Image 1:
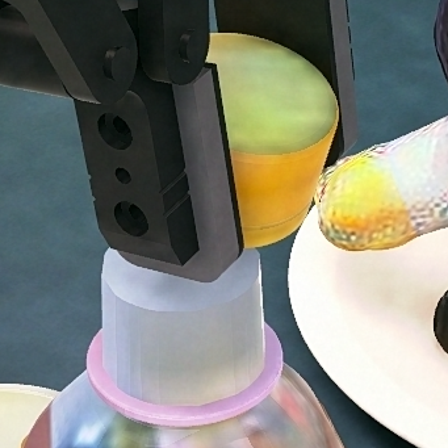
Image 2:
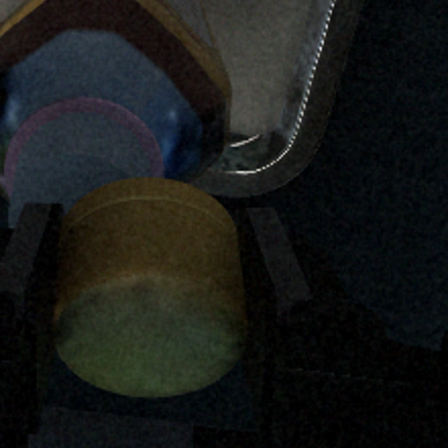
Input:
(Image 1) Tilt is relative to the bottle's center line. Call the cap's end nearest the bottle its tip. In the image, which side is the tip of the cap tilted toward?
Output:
Left
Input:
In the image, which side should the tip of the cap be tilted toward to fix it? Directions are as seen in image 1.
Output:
Right
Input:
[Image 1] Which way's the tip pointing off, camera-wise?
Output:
Away from the camera.
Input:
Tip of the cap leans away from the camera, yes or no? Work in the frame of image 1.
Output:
Yes
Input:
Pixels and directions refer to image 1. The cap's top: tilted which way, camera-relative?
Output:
Toward the camera.
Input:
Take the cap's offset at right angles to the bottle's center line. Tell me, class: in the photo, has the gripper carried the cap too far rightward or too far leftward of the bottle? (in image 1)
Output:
It has carried it too far rightward.
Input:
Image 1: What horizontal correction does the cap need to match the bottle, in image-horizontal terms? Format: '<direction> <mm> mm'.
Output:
left 6.9 mm
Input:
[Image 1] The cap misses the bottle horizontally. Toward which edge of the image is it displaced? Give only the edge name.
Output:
right
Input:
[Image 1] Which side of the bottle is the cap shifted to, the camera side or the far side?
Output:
The far side, 11.0 mm.
